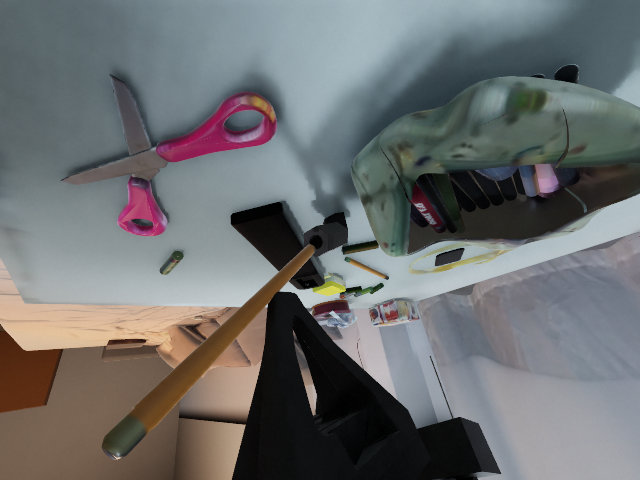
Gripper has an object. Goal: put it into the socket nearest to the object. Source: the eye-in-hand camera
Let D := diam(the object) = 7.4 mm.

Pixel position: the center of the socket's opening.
(315, 241)
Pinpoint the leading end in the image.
(311, 248)
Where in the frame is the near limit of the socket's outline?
(322, 239)
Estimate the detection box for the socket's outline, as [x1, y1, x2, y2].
[309, 234, 322, 249]
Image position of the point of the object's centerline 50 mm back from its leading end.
(280, 279)
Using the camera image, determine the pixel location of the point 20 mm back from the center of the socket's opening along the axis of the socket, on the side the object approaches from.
(302, 246)
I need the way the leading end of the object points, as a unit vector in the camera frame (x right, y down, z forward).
[0.30, -0.30, 0.91]
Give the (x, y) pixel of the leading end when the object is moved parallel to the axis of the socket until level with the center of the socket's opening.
(317, 246)
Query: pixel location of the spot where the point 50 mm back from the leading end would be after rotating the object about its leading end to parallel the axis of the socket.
(267, 264)
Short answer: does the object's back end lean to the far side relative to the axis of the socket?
no
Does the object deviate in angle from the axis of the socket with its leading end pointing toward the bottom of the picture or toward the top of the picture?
up
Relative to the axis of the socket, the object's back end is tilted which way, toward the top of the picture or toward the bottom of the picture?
down
